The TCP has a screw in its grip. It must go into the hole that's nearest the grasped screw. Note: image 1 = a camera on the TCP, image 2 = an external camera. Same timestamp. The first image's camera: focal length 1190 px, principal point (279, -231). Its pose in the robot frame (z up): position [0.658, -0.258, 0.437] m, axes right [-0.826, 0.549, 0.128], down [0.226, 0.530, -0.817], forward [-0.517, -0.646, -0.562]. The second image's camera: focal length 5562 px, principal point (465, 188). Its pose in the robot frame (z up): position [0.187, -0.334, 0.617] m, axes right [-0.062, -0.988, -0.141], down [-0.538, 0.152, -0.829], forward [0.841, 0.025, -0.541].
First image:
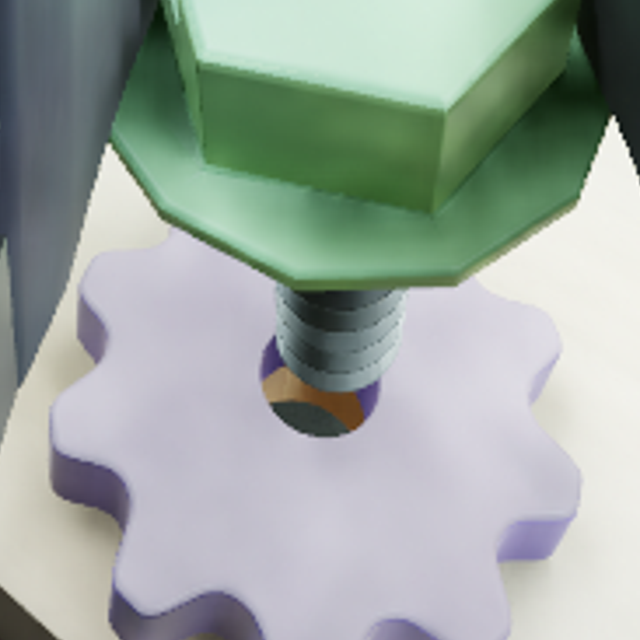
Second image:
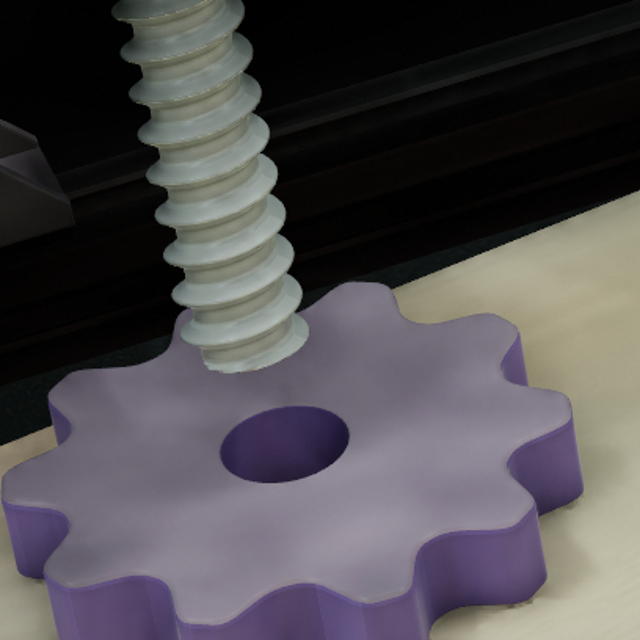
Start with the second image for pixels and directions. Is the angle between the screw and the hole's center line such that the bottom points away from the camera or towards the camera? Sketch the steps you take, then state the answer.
If it were straight, the screw would be seen about 56° from end-on
It's seen about 66° from end-on
Its rear end leans 66 - 56 = 10° away from the camera, so its bottom points towards the camera
Answer: Towards

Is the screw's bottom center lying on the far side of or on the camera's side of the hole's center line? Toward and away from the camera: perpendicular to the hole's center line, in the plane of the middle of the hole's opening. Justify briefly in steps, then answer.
The second image: bottom at (254, 349), hole at (284, 443)
The first image: bottom at (332, 334), hole at (320, 375)
Let g be the gap along the axis, d the offset away from the second image's camera, and s the offset to the right in the second image
s ≈ -1.0 mm
In the second image it looks 8.9 mm out along the axis: 0.82 g + 0.57 d = 8.9
In the first image it looks 3.6 mm out along the axis: 0.5 g - 0.71 d + 0.5 s = 3.6
Solving: g = 10.0 mm, d = 1.3 mm
Answer: Far side

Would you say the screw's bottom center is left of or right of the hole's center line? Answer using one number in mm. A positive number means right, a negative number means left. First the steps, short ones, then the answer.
Bottom at (254, 349), hole at (284, 443)
Gap along the axis ≈ 10.0 mm
Pushed straight in, it lands at (272, 437)
Its miss has a component of 11.0 px left
Scale that way ≈ 10.83 px/mm
Offset = 11.0 / 10.83 = 1.0 mm
Answer: -1.0
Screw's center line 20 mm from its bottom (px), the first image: (337, 228)
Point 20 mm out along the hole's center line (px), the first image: (352, 257)
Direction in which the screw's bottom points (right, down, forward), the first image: [0.01, 0.75, 0.66]
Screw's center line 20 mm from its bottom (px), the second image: (213, 150)
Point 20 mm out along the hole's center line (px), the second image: (249, 265)
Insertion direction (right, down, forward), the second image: [0.14, 0.83, 0.54]
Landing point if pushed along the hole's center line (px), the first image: (317, 390)
